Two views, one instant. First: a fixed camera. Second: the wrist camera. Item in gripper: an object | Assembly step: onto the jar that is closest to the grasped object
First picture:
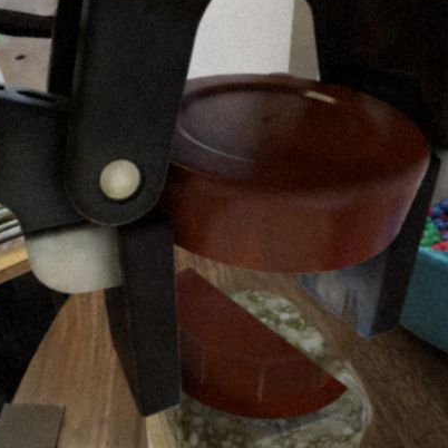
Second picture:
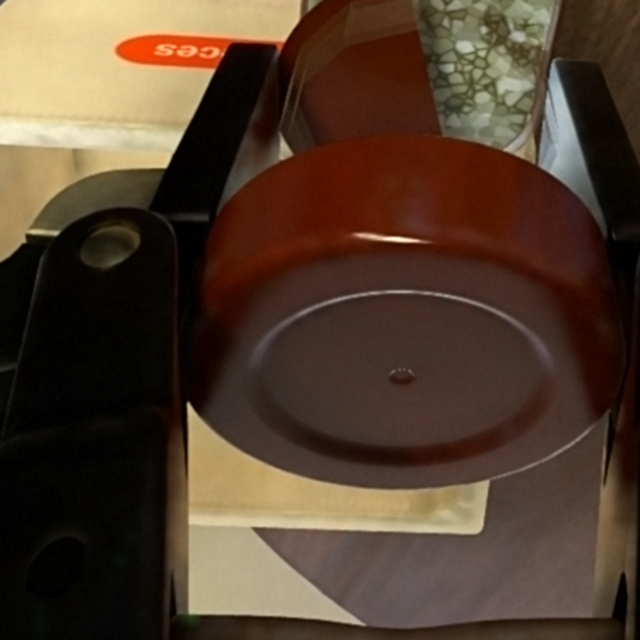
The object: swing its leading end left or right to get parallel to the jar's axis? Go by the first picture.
right
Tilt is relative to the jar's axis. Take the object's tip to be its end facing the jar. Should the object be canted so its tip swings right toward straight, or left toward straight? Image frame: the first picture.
Right
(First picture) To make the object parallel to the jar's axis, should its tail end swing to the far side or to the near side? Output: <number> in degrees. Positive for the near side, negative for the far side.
-5.1
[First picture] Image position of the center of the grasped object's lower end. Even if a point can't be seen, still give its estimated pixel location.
[257, 182]
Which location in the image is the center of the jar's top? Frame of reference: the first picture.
[251, 284]
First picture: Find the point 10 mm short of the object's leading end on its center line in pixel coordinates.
[266, 128]
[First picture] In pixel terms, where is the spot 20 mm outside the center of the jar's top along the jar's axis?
[259, 195]
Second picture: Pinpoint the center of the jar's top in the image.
[418, 143]
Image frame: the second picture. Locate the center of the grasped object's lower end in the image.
[406, 275]
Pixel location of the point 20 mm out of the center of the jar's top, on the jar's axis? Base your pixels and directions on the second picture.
[411, 260]
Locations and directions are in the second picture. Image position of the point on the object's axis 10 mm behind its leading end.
[402, 364]
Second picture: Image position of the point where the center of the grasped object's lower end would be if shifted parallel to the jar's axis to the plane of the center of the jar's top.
[414, 141]
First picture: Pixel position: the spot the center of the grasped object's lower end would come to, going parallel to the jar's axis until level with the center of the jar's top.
[248, 284]
